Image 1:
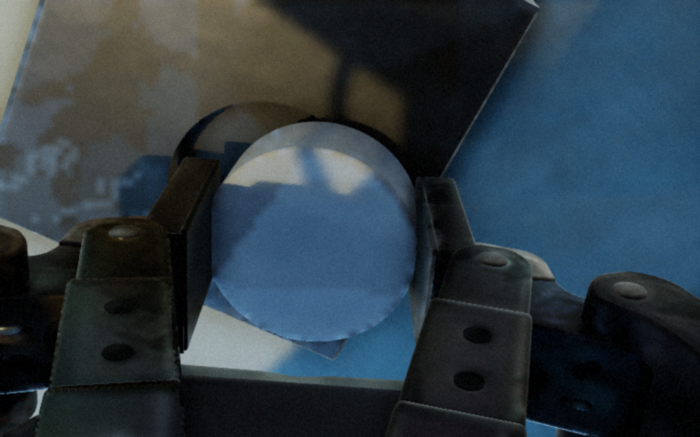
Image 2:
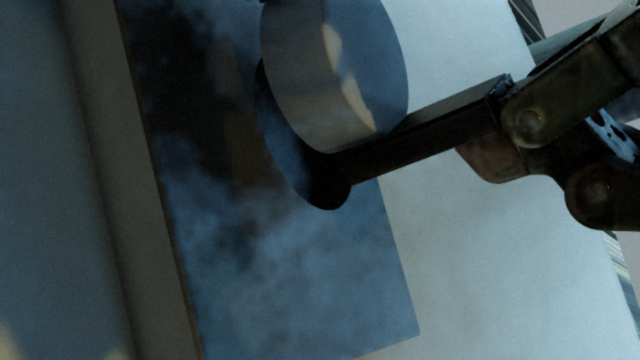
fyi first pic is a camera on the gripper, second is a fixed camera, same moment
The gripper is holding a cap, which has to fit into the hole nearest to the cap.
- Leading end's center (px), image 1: (320, 216)
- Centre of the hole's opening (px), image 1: (265, 195)
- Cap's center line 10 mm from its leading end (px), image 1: (313, 237)
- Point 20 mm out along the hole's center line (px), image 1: (250, 239)
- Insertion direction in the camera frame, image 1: [0.04, -0.43, 0.90]
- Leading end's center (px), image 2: (310, 70)
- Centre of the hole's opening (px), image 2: (307, 128)
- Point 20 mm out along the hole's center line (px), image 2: (380, 98)
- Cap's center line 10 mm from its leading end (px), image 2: (347, 57)
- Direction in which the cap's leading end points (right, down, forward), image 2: [-0.84, 0.24, 0.49]
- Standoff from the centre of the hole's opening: 7 mm
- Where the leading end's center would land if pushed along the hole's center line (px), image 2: (286, 81)
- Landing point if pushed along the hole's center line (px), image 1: (322, 202)
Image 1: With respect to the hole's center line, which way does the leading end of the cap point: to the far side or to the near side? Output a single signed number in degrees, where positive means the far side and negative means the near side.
1
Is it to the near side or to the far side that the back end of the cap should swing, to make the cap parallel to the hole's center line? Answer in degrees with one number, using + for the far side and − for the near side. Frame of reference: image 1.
1
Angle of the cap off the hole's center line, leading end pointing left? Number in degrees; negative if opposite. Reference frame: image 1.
-4
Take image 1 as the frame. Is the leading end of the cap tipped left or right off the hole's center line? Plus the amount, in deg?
4 degrees right
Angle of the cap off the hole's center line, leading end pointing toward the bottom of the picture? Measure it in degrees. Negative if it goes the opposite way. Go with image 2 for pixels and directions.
-4
